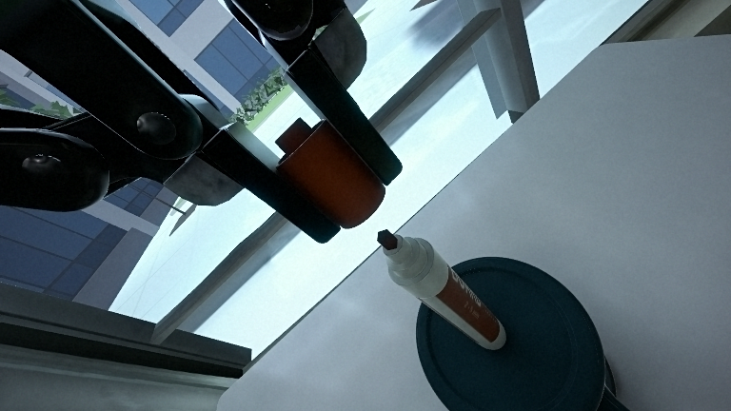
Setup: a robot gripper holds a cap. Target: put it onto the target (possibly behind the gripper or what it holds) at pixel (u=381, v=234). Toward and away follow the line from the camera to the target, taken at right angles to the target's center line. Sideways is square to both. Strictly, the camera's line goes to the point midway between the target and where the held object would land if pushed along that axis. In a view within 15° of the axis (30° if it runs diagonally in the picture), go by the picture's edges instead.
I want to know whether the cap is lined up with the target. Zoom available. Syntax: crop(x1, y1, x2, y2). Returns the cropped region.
crop(250, 120, 400, 270)
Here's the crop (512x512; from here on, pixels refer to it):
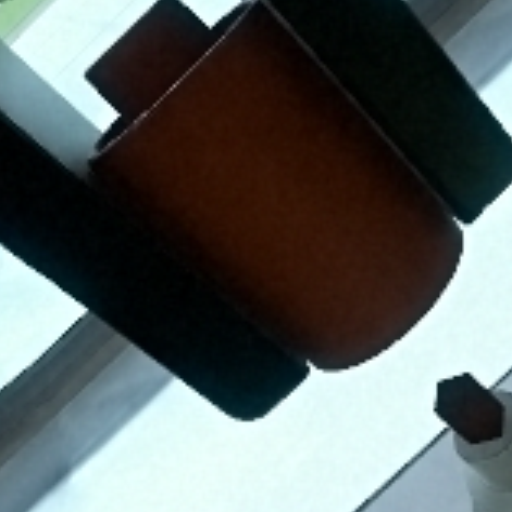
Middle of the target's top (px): (450, 391)
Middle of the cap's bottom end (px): (384, 293)
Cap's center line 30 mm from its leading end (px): (127, 33)
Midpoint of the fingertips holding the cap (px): (360, 264)
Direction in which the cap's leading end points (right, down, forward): [0.63, 0.65, 0.42]
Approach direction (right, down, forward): [0.59, 0.57, 0.58]
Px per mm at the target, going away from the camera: 7.8
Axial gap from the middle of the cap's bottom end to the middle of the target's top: 7 mm
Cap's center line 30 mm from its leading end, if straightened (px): (125, 47)
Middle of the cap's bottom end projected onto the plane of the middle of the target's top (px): (429, 336)
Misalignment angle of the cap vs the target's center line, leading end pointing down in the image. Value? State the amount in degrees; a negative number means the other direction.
1.8
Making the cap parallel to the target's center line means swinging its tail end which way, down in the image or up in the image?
Down
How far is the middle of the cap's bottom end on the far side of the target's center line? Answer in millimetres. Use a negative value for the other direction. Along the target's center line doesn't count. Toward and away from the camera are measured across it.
7
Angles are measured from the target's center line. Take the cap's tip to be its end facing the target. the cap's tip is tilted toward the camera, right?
yes
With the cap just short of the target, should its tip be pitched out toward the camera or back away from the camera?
Back away from the camera
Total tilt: 10.7 deg
